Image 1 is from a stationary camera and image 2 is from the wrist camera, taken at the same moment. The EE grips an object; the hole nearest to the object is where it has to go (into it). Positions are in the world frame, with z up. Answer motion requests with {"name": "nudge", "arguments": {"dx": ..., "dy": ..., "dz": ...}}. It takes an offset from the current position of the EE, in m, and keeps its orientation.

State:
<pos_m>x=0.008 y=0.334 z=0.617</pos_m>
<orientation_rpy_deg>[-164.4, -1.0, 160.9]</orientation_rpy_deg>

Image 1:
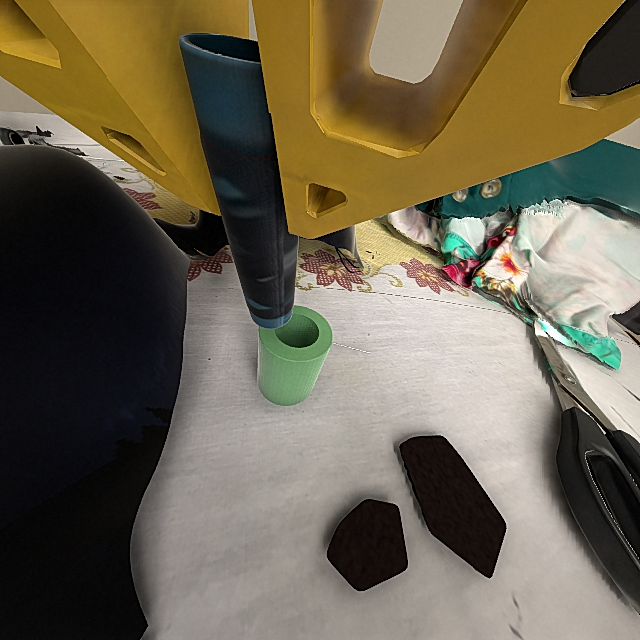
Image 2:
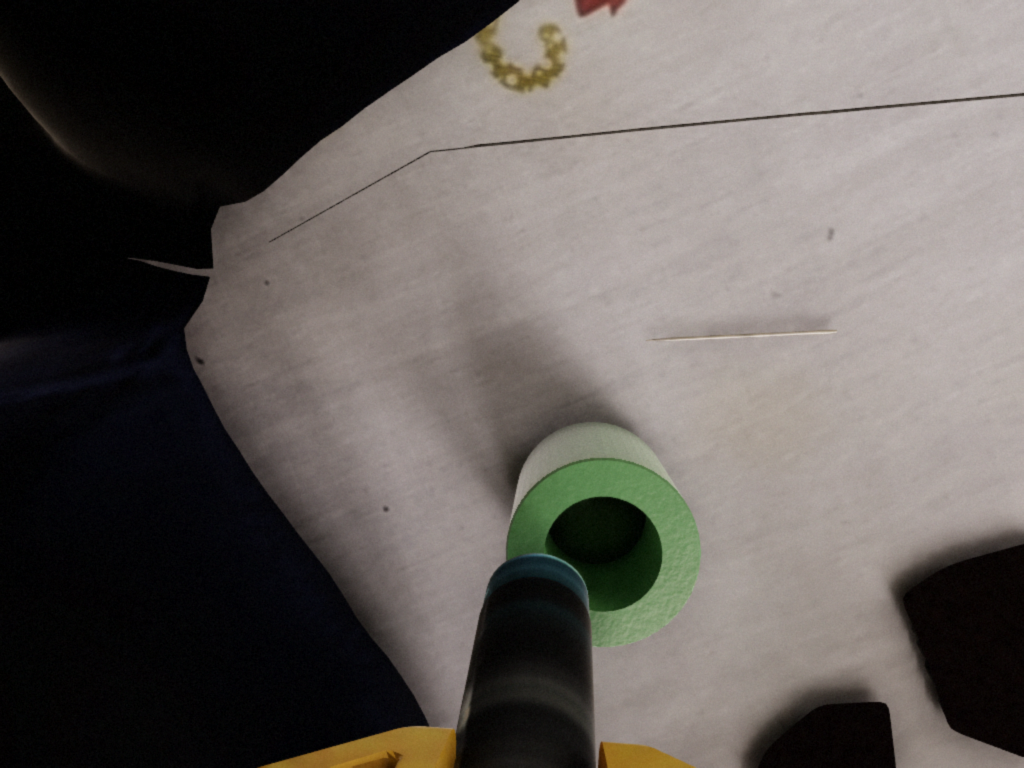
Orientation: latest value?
[-164.4, -1.0, 160.9]
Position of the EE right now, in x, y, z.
x=0.008 y=0.334 z=0.617
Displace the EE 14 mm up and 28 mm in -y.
{"name": "nudge", "arguments": {"dx": 0.000, "dy": -0.028, "dz": 0.014}}
